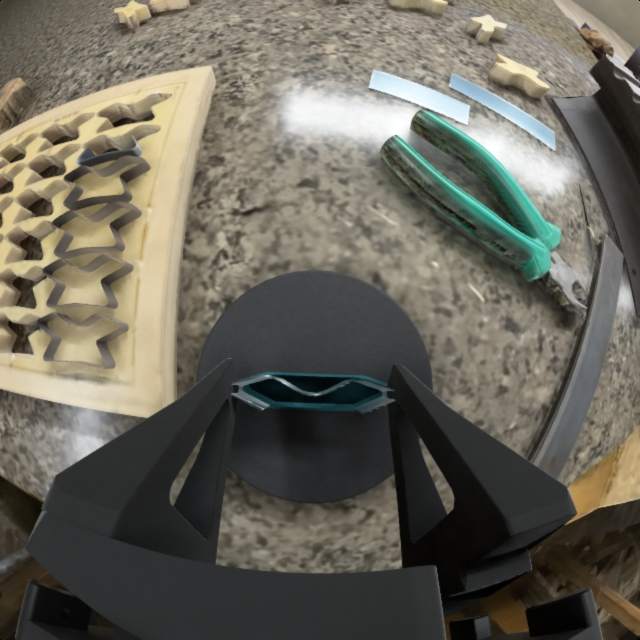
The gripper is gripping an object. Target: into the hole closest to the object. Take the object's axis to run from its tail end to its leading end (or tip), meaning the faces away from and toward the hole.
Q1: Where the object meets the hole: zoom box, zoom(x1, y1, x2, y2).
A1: zoom(150, 240, 430, 520)
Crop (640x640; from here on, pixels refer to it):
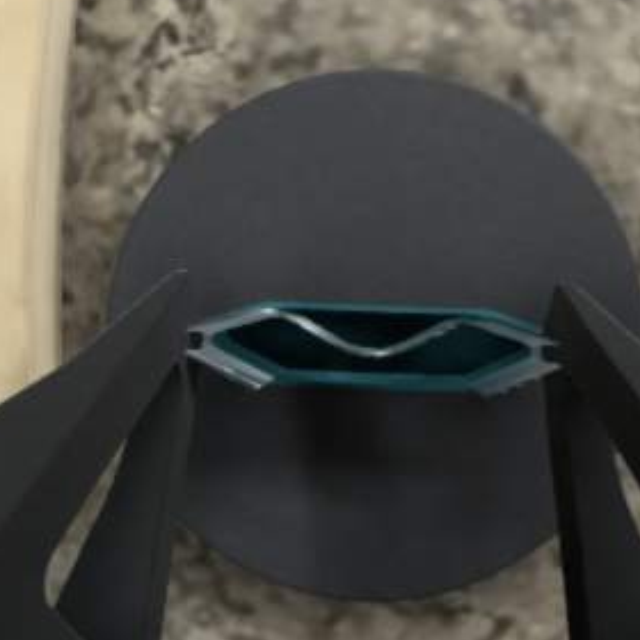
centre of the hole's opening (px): (379, 348)
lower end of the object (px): (371, 351)
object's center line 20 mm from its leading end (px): (372, 354)
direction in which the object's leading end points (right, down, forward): [-0.03, 0.21, 0.98]
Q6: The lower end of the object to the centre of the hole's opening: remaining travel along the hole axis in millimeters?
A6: Can't tell exactly from nearly end-on: about 0 to 10 mm. A side view would help.
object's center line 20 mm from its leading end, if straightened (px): (374, 367)
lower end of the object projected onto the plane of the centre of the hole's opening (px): (371, 349)
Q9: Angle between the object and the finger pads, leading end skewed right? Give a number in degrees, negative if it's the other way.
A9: 0
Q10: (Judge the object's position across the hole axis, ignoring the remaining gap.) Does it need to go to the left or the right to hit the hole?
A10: right
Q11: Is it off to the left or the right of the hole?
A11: left
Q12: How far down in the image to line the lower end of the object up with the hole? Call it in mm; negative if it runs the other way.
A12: -0.3
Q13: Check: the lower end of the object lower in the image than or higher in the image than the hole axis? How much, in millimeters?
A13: lower, 0.3 mm
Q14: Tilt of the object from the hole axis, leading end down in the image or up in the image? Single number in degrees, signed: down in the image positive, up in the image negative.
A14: 6
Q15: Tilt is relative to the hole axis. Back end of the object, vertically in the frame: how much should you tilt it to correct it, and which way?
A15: 6°, down
